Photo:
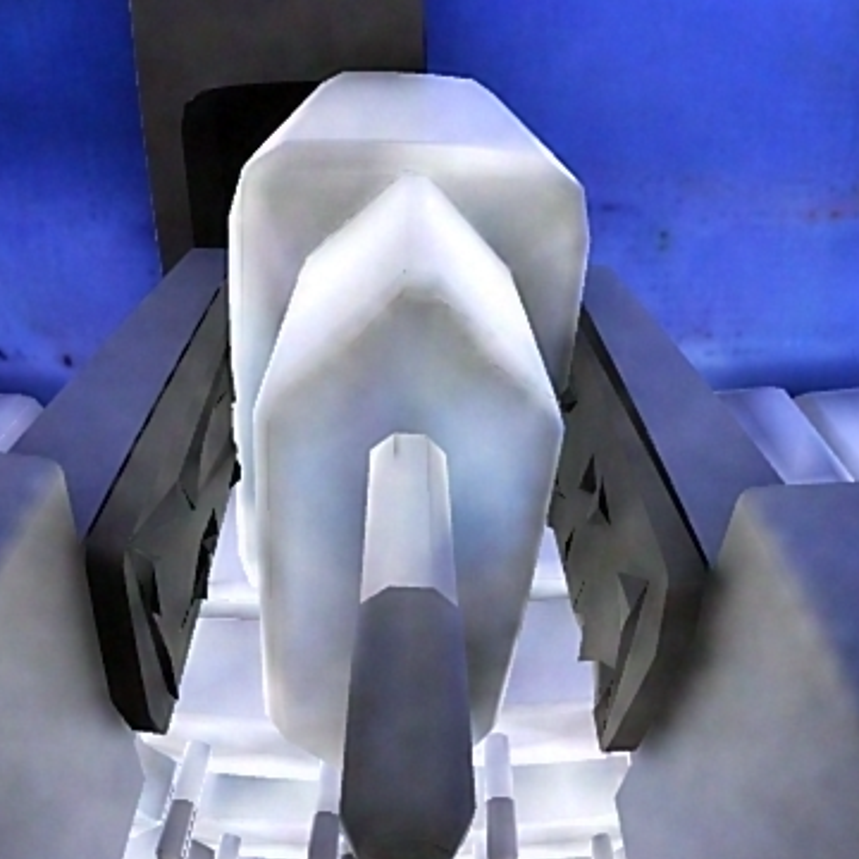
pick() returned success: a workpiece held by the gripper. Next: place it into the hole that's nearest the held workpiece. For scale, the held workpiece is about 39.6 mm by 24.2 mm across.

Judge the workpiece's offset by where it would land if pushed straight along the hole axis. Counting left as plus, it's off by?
-15.7 mm
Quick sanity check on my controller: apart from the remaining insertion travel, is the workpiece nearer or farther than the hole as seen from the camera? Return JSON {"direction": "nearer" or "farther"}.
{"direction": "nearer"}
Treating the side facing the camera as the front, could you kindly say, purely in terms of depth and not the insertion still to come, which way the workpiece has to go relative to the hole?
Toward the back
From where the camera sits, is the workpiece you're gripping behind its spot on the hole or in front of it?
In front
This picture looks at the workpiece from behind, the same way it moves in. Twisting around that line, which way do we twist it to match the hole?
Counterclockwise.
